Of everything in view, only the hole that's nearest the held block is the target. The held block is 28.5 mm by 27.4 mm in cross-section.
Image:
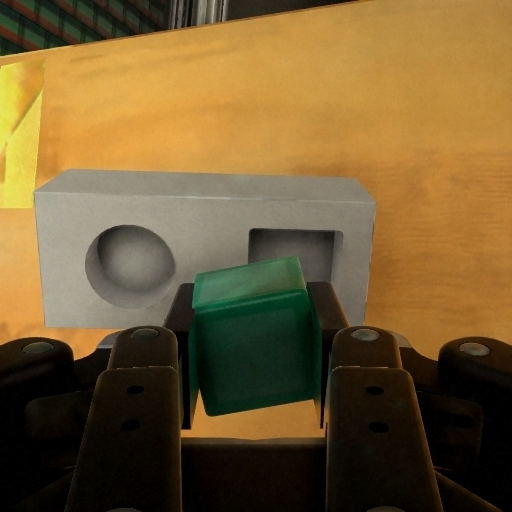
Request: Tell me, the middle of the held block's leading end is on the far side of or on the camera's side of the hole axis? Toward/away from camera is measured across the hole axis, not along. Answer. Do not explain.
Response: Camera's side

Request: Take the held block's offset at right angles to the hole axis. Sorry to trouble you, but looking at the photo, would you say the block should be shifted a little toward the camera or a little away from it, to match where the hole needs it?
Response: away

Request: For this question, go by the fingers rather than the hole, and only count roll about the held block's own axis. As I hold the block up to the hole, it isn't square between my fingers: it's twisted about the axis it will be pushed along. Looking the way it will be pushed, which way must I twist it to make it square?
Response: Clockwise

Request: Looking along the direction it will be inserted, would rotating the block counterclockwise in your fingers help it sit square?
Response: No

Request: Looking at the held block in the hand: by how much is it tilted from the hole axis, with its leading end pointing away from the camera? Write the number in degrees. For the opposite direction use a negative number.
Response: +3.2

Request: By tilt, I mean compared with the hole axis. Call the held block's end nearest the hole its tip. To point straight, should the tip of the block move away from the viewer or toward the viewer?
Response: toward

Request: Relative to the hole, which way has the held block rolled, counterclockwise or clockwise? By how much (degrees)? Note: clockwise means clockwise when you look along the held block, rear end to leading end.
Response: 12.9° counterclockwise

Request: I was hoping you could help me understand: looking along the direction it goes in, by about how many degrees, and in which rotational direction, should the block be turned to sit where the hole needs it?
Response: 12.9° clockwise
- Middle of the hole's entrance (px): [294, 272]
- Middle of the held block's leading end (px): [254, 310]
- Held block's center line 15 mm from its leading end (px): [254, 331]
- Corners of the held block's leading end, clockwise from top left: [193, 273], [297, 253], [314, 346], [214, 364]
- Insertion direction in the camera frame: [-0.02, -0.32, 0.95]
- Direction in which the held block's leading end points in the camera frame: [0.00, -0.27, 0.96]

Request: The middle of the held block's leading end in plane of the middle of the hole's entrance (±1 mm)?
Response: No
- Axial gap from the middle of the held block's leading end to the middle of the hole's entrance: 3.0 cm
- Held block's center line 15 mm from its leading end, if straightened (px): [256, 334]
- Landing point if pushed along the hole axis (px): [253, 272]
